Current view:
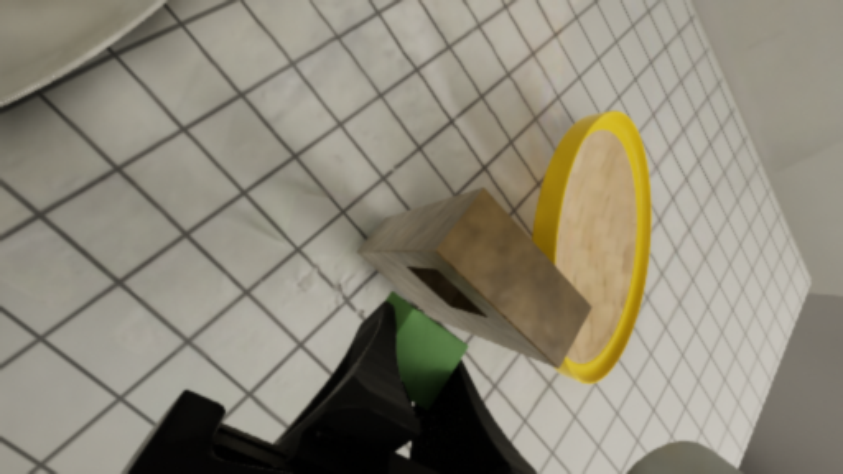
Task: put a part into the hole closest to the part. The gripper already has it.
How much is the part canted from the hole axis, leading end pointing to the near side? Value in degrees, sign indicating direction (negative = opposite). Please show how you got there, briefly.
If it were straight, the part would be seen about 82° from end-on
It's seen about 91° from end-on
Its tail end leans 91 - 82 = 9° to the far side, so its leading end points to the near side
=> 9
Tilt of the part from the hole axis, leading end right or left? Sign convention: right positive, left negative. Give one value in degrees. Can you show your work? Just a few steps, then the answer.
Leading end at (427, 316)
20 mm back along its center line: (403, 352)
If it were straight, that would be at (402, 351)
The difference has a component of 1.4 px right
At about 2.17 px/mm, that's 1.4 / 2.17 = 0.6 mm
Its tail end leans asin(0.6 / 20) = 2° that way, so its leading end points left
=> -2
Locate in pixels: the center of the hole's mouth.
(444, 290)
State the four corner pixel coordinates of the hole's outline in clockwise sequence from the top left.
(405, 266), (437, 269), (489, 318), (449, 306)
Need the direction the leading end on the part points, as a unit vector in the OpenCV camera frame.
[0.57, -0.81, 0.16]
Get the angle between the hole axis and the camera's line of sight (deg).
77
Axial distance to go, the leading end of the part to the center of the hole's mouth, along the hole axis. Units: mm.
14.0 mm
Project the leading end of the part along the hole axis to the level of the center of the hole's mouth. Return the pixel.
(444, 293)
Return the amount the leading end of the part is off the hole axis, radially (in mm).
4.8
